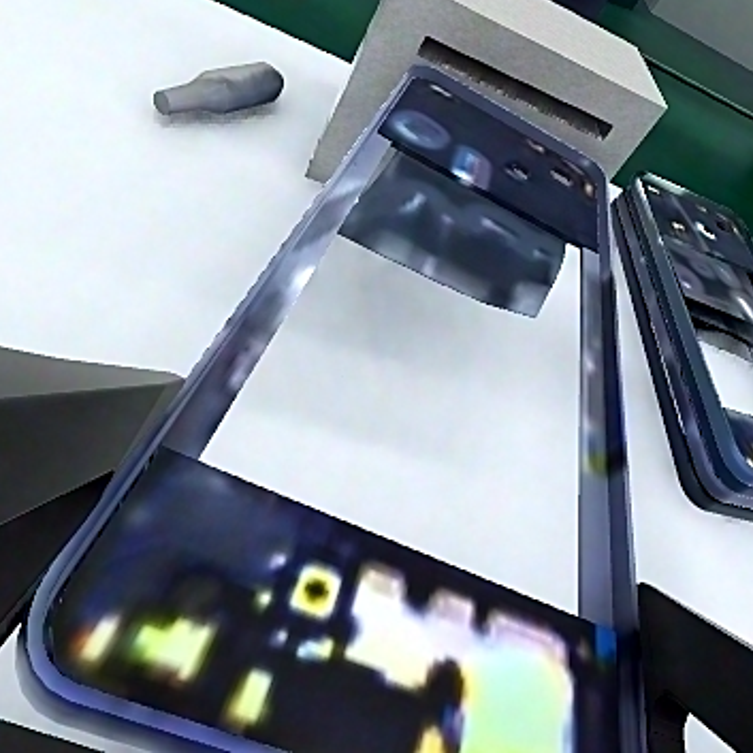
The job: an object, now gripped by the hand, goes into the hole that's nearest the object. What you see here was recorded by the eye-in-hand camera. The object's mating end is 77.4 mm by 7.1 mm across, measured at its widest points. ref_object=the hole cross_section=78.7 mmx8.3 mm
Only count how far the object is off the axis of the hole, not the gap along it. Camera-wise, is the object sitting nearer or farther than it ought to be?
farther
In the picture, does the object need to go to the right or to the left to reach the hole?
It needs to go to the right.
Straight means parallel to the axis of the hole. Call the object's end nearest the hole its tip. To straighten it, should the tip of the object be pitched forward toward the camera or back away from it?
The tip should be pitched forward toward the camera.
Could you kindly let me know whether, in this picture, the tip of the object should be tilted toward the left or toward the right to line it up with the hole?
The tip should be tilted toward the left.
